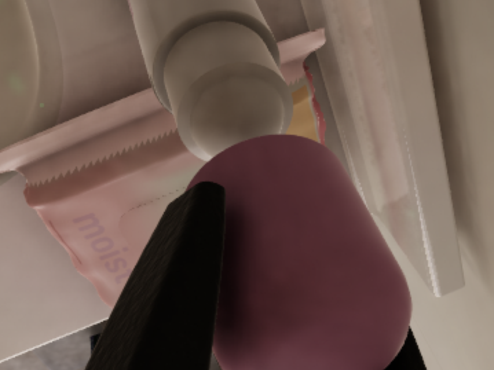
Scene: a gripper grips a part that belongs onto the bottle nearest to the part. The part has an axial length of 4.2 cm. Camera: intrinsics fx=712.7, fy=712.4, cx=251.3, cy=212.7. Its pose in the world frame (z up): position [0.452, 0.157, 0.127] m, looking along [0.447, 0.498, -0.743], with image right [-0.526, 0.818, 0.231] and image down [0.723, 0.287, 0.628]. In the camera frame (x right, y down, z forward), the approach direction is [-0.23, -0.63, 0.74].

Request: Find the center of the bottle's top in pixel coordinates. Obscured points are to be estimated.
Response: [246, 140]
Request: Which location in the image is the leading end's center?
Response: [265, 207]
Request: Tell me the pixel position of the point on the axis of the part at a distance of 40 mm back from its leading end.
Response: [324, 353]
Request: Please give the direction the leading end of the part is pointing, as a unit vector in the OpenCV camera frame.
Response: [-0.24, -0.62, 0.75]
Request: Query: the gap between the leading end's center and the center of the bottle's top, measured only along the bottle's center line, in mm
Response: 29 mm
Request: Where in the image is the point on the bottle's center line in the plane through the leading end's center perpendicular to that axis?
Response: [276, 215]
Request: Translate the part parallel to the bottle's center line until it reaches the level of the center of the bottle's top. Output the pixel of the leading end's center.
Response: [236, 133]
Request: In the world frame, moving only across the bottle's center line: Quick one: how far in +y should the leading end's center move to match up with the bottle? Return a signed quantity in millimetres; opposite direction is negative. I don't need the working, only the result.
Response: 3
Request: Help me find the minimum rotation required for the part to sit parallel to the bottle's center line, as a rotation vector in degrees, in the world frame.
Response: [0, 0, 0]
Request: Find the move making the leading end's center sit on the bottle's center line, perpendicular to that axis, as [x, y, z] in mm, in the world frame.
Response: [0.9, 3.5, 0.0]
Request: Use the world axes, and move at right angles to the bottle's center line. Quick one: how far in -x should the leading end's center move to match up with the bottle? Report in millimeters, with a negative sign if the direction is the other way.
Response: -1
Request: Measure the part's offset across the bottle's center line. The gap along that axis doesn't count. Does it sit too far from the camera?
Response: No.
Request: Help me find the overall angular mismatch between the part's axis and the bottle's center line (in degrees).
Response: 1°
